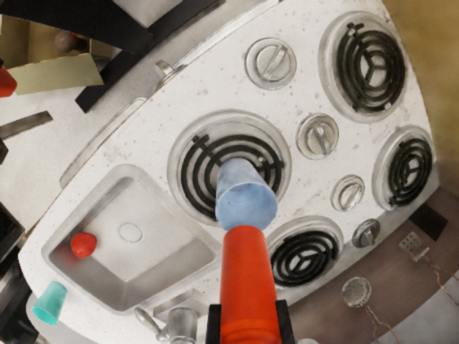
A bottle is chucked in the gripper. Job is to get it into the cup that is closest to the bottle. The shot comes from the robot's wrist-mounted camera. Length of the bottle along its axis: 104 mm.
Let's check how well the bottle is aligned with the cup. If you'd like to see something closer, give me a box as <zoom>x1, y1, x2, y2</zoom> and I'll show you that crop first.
<zoom>130, 94, 380, 344</zoom>
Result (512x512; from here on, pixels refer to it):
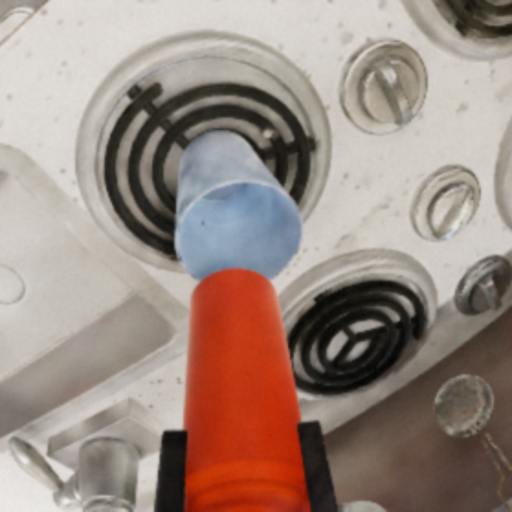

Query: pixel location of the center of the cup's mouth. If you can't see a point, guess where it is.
[240, 239]

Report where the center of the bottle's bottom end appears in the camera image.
[234, 301]

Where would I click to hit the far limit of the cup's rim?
[253, 286]

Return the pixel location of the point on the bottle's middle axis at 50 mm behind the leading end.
[240, 404]

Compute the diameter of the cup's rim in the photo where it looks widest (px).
124 px

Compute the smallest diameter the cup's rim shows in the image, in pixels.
103 px

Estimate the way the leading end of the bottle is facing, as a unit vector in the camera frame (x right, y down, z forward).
[0.01, -0.38, 0.93]

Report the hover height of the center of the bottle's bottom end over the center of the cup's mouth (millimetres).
8 mm

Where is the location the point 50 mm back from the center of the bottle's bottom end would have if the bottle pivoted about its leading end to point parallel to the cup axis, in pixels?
[261, 402]

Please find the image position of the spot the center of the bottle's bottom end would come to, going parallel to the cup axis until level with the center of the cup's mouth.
[230, 289]

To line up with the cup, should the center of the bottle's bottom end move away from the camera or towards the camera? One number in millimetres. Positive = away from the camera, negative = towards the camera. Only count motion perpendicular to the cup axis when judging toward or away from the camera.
-21

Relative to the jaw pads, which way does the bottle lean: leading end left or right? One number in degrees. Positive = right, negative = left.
-1

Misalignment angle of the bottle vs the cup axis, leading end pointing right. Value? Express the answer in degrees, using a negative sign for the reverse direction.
+7

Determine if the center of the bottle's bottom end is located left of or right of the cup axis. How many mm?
Left, 9 mm

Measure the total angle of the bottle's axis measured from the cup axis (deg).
7°
